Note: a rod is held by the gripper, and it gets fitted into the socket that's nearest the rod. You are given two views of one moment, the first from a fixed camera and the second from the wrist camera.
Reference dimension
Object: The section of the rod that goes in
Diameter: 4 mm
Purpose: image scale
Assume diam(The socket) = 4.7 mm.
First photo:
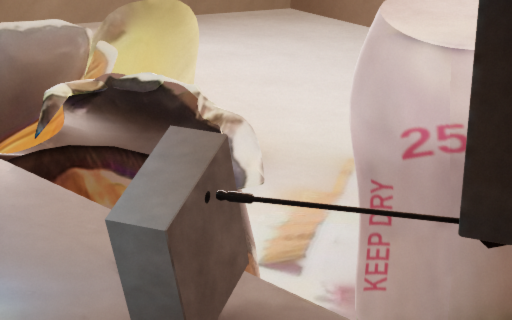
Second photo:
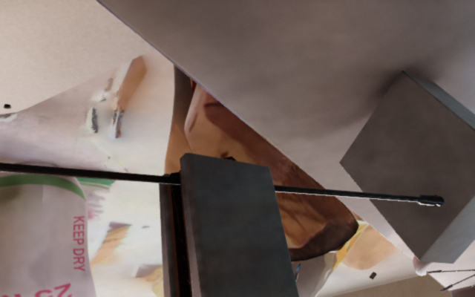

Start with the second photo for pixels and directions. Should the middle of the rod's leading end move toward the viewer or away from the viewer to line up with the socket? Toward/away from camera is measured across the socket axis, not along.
away
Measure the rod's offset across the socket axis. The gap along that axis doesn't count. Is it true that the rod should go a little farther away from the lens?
Yes
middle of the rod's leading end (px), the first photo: (216, 195)
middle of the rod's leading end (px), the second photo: (441, 201)
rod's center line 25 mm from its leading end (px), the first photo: (282, 202)
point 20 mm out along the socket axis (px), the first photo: (258, 206)
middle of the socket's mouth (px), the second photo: (435, 200)
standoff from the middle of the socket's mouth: 6.2 mm
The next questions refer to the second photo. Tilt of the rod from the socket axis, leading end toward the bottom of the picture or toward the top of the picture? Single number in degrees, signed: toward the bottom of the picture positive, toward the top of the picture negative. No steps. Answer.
-3
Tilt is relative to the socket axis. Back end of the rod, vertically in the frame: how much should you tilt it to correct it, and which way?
3°, up
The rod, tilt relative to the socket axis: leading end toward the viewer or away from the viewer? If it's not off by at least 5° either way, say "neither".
neither
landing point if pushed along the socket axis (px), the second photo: (451, 202)
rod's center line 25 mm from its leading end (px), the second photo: (399, 197)
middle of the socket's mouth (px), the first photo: (207, 197)
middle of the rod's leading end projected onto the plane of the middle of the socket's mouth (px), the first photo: (200, 192)
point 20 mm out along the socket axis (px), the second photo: (403, 195)
